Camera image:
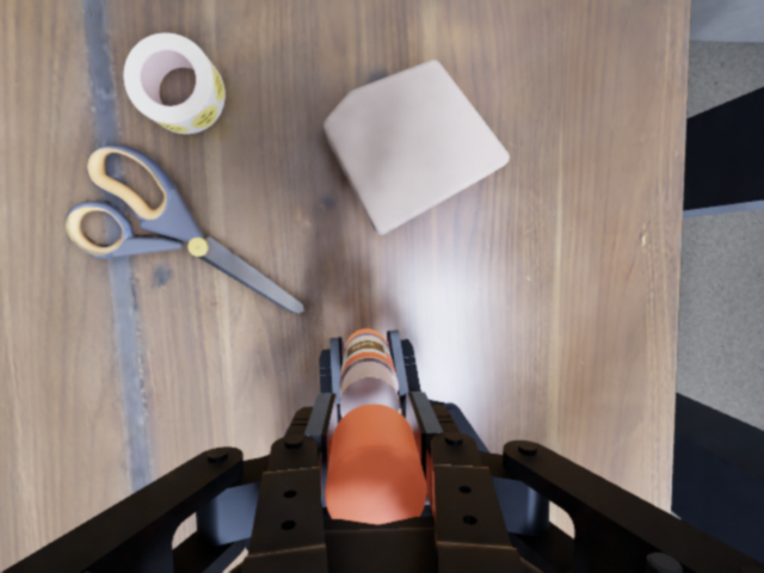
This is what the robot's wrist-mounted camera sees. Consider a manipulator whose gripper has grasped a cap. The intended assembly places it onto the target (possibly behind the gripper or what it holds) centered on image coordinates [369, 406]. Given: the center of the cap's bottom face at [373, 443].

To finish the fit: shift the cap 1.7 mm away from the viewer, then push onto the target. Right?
Not yet. That move goes the wrong way. Move the cap 1.7 mm toward the viewer. Then push it straight on.
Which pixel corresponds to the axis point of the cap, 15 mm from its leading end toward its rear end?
[374, 467]
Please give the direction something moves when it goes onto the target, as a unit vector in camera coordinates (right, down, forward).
[-0.05, -0.08, 1.00]
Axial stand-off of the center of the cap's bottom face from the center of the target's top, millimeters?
28.5 mm
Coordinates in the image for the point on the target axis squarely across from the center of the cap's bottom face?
[371, 438]
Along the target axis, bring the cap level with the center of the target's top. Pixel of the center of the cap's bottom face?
[371, 410]
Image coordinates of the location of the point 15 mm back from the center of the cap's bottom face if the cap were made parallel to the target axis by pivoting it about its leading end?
[374, 467]
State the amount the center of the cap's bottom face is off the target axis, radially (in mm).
1.8
